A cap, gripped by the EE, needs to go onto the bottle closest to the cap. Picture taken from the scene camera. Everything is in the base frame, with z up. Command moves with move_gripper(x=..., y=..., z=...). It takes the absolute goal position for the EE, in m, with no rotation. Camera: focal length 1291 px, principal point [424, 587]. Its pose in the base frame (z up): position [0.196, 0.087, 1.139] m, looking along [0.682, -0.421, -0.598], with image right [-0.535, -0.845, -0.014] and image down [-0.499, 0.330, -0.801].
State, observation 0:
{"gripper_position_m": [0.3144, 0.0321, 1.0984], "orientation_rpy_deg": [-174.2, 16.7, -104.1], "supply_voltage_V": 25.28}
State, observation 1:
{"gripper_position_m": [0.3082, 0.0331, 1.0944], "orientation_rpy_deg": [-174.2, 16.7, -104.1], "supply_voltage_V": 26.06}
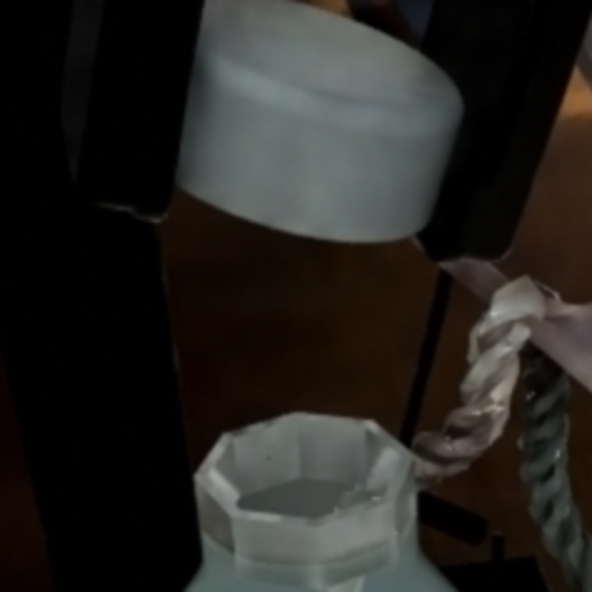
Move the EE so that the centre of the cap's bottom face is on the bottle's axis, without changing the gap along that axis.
move_gripper(x=0.3087, y=0.0333, z=1.0944)

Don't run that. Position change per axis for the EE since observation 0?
[-0.0062, 0.0010, -0.0040]
